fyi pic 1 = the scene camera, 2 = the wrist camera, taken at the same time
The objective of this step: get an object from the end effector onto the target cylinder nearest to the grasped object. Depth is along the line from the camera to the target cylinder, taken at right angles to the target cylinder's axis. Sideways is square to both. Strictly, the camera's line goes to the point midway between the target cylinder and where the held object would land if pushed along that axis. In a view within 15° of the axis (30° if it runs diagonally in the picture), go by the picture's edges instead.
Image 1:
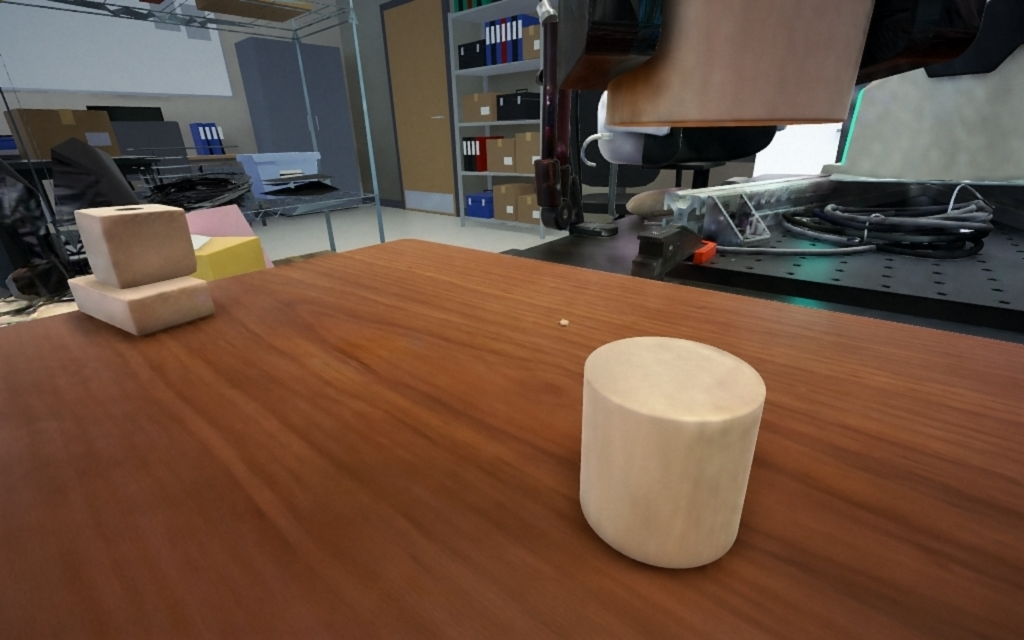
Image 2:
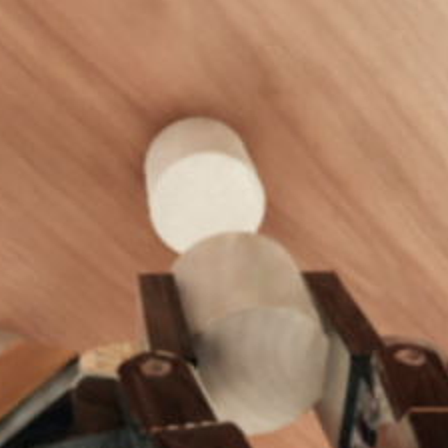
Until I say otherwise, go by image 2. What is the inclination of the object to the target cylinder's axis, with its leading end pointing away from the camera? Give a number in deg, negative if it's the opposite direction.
0

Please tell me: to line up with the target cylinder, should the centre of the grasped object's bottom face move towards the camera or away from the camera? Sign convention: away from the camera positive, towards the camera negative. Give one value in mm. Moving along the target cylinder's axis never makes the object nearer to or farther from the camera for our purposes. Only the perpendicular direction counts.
-3.0

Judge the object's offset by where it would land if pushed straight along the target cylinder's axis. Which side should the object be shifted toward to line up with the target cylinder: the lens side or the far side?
the lens side

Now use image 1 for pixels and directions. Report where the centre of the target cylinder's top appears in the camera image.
(670, 370)

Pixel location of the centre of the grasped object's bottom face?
(715, 124)

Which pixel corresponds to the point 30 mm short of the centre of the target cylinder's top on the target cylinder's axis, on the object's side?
(691, 186)

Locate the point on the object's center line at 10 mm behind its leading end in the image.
(728, 37)

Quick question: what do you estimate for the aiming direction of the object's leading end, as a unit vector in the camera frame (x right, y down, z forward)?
[0.01, 0.93, 0.37]

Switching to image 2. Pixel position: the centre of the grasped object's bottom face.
(231, 292)

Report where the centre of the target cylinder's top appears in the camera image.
(208, 207)

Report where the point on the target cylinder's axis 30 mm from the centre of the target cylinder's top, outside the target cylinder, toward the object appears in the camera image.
(223, 262)

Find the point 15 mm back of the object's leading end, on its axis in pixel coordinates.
(243, 329)

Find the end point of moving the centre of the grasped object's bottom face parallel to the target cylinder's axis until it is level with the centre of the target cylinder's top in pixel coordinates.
(211, 217)

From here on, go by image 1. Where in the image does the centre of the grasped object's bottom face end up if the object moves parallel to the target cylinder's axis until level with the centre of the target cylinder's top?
(682, 378)
